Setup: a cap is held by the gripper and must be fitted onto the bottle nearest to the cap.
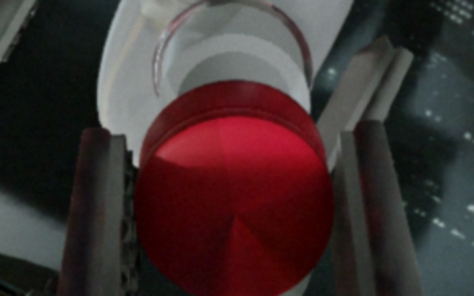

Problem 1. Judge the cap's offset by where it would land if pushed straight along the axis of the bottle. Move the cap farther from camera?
No

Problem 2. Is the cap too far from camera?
Yes

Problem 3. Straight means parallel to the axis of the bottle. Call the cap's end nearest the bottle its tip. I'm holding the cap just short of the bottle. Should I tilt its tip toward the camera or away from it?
Toward the camera.

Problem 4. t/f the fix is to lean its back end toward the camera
false

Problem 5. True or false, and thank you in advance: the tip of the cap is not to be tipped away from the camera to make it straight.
True
